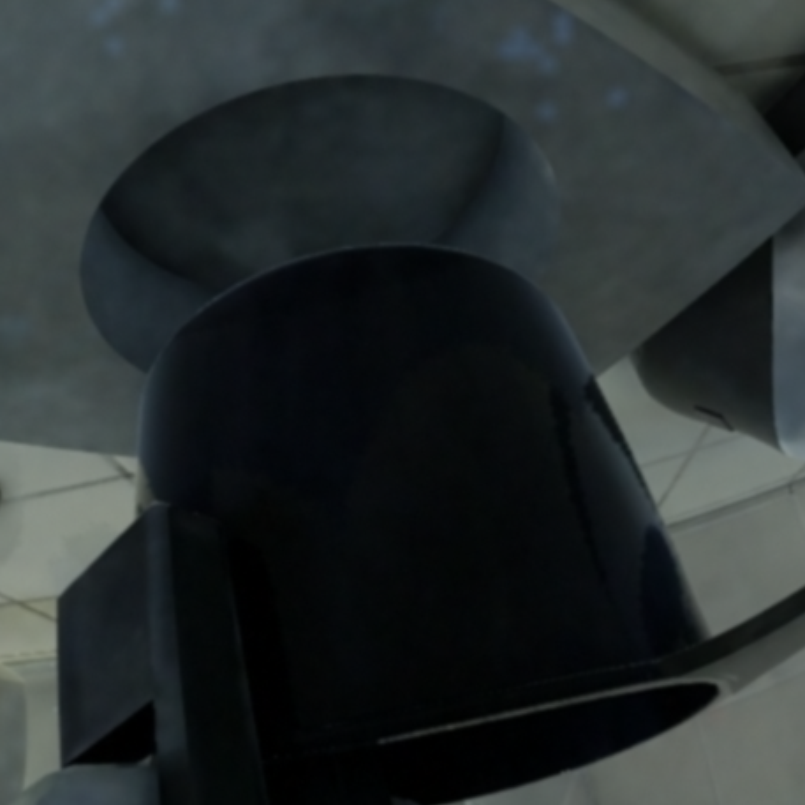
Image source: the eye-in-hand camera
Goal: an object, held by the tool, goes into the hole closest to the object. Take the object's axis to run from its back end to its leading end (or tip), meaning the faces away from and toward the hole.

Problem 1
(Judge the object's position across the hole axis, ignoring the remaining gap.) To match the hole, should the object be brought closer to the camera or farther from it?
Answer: Closer
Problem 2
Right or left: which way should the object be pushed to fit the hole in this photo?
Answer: It should be pushed to the left.
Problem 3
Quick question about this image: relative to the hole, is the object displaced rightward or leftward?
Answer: It's displaced rightward.
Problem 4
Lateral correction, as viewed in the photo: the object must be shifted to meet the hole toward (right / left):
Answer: Left
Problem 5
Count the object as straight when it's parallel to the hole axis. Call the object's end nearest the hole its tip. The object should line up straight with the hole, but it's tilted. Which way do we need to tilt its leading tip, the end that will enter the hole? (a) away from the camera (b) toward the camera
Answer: b
